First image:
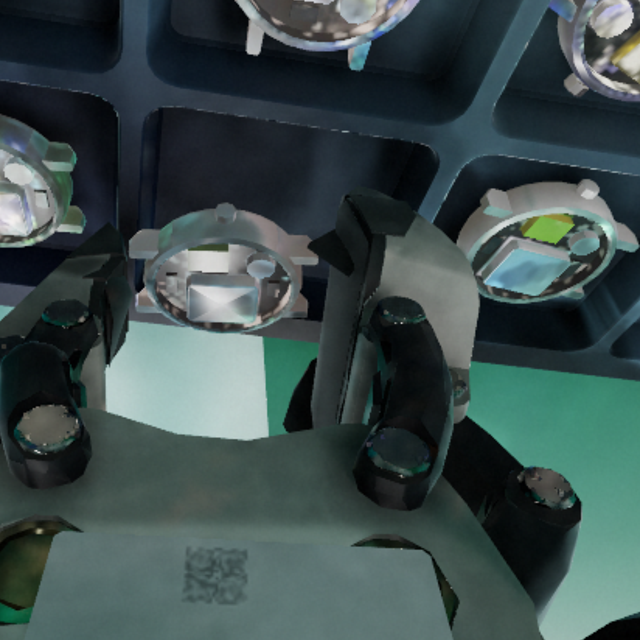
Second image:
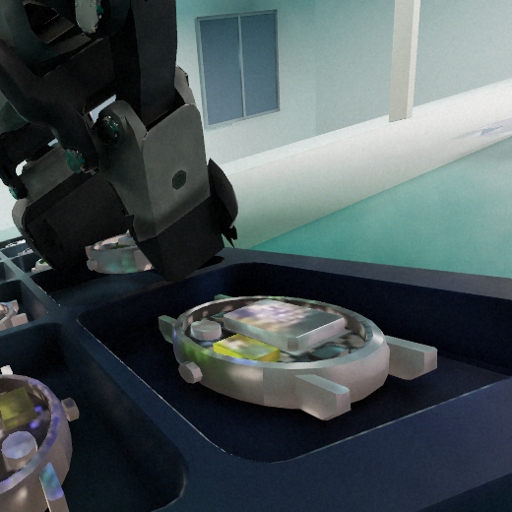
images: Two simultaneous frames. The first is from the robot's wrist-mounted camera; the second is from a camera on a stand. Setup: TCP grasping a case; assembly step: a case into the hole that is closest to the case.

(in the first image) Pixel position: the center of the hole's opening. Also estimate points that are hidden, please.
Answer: (270, 233)
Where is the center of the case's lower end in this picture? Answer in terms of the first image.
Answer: (223, 258)
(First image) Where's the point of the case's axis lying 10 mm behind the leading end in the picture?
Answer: (222, 290)
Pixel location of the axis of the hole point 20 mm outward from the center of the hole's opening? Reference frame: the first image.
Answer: (269, 299)
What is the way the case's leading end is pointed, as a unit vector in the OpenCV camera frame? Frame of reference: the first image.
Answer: [0.01, -0.78, 0.63]
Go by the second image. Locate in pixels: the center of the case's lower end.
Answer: (137, 261)
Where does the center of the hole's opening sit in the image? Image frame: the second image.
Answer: (109, 269)
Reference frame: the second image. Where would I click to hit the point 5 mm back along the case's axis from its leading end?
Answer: (135, 250)
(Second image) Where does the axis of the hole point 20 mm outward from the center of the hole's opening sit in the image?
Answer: (101, 225)
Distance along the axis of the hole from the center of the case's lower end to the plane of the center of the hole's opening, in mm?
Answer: 3 mm
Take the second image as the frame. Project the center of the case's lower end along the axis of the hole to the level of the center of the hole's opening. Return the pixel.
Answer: (138, 267)
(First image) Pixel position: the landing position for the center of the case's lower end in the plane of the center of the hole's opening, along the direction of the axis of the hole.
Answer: (224, 250)
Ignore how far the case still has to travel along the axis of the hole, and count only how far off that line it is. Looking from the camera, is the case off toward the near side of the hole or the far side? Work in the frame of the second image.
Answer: Near side
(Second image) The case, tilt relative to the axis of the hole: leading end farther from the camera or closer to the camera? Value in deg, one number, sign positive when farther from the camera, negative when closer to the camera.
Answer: -1
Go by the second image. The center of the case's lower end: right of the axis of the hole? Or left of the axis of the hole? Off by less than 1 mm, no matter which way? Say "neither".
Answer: right
